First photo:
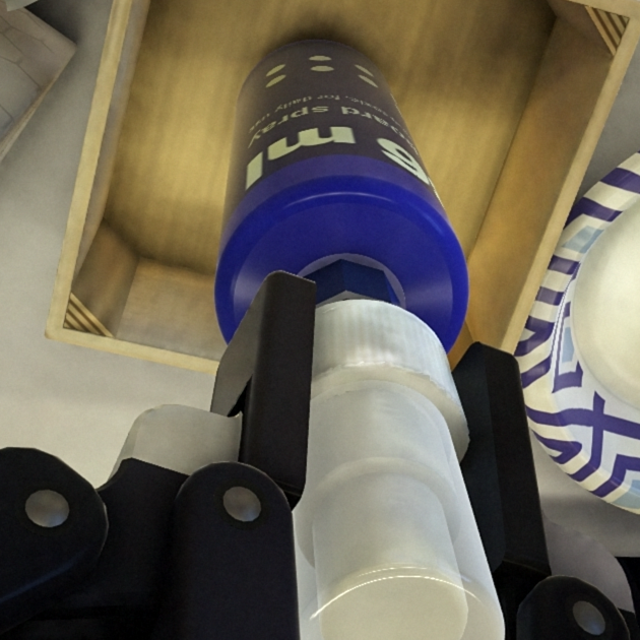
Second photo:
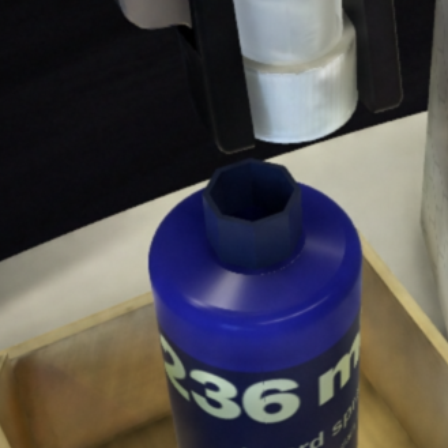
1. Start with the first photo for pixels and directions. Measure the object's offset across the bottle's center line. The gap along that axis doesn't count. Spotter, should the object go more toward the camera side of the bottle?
No
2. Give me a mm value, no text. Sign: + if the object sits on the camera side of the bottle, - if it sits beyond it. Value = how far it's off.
11.9
